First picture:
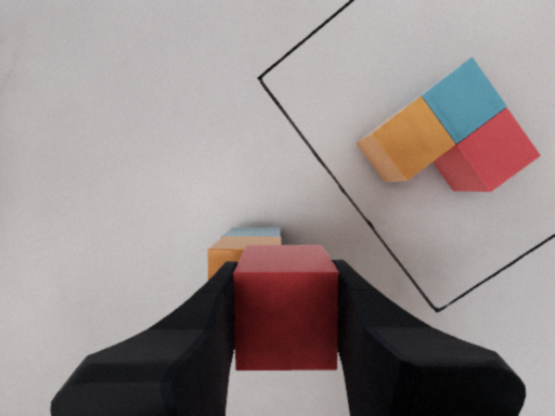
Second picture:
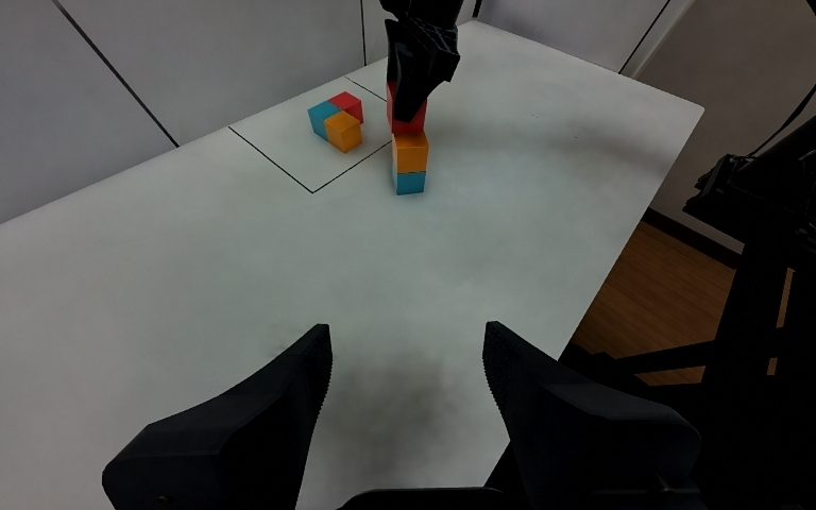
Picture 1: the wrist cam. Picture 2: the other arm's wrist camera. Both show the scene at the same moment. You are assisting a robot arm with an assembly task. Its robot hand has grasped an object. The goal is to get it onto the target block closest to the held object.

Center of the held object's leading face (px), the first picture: (284, 281)
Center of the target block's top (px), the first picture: (243, 285)
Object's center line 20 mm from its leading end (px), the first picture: (285, 299)
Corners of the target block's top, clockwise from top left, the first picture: (206, 248), (281, 249), (280, 321), (207, 320)
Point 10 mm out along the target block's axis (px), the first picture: (241, 292)
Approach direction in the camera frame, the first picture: [0.02, -0.08, 1.00]
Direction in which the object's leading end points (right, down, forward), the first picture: [0.00, -0.12, 0.99]
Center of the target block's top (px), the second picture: (410, 136)
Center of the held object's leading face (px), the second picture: (404, 123)
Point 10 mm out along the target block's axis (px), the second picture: (410, 129)
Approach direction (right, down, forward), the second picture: [-0.04, 0.50, 0.87]
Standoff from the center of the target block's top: 3.6 mm
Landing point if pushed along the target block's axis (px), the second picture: (404, 126)
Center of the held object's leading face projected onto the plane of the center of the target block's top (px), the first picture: (284, 279)
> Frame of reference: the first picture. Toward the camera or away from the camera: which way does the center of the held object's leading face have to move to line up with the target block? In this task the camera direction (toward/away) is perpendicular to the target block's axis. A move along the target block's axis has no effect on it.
Away
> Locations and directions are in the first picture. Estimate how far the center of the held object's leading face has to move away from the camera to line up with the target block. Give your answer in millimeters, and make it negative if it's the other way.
+7.6
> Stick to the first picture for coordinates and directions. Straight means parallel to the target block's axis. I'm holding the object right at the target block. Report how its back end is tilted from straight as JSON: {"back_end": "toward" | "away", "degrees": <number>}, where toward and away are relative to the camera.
{"back_end": "away", "degrees": 3}
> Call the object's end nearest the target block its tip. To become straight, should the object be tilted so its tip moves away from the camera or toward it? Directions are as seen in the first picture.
It should be tilted so its tip moves away from the camera.
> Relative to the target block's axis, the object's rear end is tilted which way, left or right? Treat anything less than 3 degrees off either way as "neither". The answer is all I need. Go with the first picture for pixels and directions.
neither
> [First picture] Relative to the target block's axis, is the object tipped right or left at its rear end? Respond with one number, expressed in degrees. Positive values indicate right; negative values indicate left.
+1
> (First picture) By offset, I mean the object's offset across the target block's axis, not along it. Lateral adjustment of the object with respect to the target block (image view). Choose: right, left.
Left
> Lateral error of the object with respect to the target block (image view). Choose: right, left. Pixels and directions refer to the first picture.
Right
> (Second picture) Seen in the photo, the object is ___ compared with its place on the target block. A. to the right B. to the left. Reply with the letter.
B
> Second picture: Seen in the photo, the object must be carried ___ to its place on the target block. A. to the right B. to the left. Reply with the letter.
A
